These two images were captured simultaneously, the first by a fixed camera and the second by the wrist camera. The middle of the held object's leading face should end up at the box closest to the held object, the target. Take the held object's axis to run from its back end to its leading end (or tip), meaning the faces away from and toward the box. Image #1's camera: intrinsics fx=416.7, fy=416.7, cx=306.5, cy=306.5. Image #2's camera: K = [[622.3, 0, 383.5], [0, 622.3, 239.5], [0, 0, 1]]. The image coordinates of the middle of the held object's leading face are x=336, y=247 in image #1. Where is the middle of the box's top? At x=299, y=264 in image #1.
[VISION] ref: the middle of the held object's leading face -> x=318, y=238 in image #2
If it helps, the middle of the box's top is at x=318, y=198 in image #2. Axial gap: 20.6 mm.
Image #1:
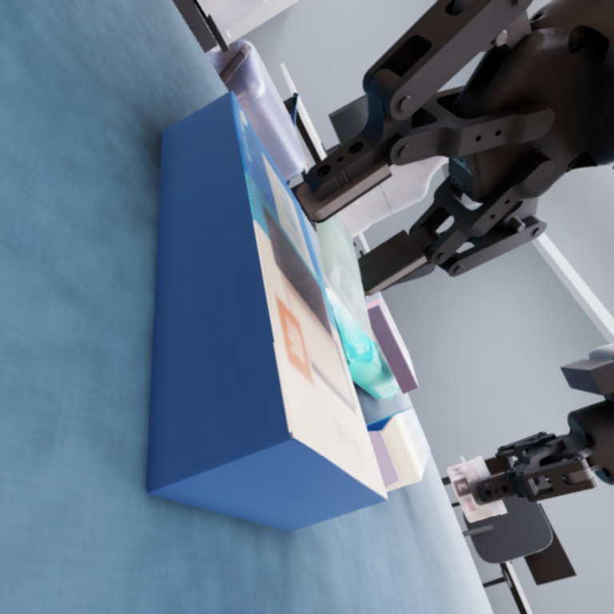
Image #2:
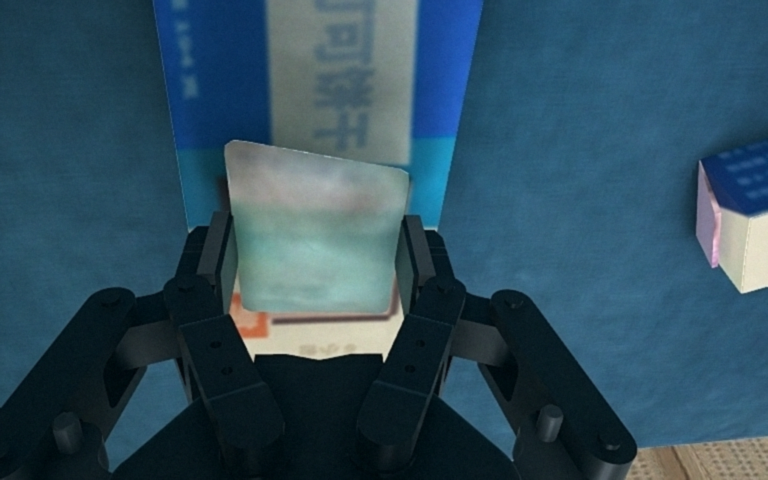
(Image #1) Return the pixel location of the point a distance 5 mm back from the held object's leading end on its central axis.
x=346, y=243
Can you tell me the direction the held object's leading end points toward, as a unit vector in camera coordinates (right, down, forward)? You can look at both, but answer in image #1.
[-0.88, 0.34, 0.33]
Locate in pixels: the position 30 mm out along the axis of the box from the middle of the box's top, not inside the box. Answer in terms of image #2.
x=322, y=255
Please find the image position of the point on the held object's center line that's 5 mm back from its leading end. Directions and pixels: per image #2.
x=318, y=249
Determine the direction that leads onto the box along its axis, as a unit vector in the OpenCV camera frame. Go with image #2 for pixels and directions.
[-0.13, -0.67, 0.73]
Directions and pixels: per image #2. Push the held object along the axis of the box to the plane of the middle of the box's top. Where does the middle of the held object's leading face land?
x=316, y=200
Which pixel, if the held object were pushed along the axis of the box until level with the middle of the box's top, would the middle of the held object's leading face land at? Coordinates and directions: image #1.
x=299, y=265
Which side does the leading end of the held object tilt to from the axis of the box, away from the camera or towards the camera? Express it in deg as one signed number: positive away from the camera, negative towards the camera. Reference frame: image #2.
-6
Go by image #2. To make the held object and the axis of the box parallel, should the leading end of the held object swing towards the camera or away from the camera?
away
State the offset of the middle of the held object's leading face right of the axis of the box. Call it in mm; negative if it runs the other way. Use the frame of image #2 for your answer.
-0.8
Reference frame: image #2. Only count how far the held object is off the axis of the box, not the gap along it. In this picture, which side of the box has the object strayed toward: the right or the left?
It has strayed toward the left.
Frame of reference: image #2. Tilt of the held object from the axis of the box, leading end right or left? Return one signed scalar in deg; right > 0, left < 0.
4
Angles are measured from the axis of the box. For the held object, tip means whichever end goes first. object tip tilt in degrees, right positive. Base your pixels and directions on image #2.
4
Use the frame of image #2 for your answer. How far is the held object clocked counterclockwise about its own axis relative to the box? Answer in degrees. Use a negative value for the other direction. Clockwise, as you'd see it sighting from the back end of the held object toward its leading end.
0
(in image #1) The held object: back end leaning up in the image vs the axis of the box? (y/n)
no
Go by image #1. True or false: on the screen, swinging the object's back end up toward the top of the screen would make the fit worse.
False
